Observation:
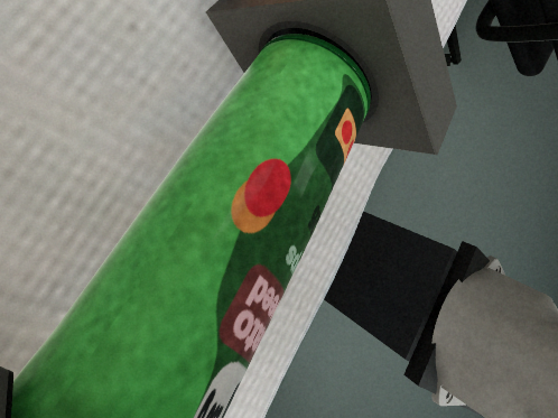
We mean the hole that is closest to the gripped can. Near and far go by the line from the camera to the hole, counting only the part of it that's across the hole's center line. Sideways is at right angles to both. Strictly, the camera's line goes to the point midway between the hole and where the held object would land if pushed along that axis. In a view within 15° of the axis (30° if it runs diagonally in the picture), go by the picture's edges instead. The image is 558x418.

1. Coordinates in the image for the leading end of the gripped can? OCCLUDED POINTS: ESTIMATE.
(313,83)

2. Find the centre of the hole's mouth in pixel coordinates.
(315,78)

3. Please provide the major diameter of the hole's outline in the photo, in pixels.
122

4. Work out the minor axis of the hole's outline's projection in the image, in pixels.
73

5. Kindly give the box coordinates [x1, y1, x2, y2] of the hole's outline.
[264, 27, 371, 121]

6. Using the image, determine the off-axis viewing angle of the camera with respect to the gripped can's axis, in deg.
51

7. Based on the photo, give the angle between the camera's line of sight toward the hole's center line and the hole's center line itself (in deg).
54

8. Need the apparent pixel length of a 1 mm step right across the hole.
1.8

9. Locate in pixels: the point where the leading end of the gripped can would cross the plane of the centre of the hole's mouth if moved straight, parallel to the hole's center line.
(317,78)

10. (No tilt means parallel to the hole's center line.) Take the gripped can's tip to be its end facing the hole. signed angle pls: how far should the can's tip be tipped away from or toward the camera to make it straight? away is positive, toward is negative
-4°

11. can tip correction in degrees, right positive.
3
